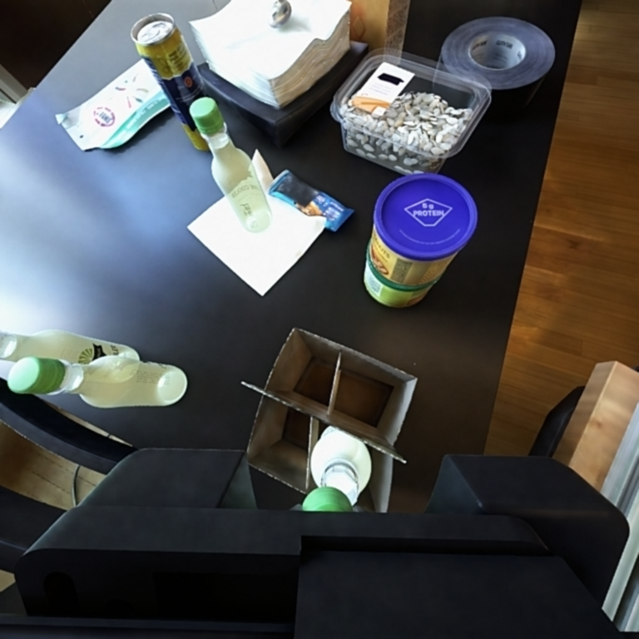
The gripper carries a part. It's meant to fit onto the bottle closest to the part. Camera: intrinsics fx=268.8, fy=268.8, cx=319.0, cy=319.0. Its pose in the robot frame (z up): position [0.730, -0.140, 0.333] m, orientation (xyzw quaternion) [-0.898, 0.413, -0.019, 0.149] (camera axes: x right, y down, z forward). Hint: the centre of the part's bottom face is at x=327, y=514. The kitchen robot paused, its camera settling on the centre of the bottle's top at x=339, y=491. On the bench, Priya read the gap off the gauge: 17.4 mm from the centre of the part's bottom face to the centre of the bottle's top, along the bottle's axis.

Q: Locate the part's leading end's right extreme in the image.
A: x=353, y=518
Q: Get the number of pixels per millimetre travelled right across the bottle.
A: 1.8
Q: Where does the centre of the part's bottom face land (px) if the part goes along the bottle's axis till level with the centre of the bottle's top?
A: x=329, y=501
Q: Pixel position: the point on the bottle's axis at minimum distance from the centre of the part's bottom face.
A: x=338, y=503
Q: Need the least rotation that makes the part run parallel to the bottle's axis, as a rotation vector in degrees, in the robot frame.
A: [-9, 2, 0]
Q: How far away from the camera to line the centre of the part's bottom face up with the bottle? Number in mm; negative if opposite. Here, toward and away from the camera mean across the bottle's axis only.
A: -6
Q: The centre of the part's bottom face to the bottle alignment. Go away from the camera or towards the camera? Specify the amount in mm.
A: 6 mm towards
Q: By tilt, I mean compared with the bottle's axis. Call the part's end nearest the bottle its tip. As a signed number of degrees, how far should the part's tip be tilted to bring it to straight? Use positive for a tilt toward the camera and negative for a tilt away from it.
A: -6°
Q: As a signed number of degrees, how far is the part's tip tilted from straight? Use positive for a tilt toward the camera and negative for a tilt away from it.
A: +6°
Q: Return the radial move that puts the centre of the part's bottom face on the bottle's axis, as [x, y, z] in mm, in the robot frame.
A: [7.3, -1.0, 0.0]
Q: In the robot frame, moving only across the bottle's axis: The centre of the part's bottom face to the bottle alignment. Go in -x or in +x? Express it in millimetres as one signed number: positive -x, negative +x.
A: -7
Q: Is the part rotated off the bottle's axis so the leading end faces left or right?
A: Left
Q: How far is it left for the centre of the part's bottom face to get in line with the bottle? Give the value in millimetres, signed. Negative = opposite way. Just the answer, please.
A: -5
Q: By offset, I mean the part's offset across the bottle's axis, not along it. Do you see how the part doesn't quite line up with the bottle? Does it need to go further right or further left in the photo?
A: It needs to go further right.
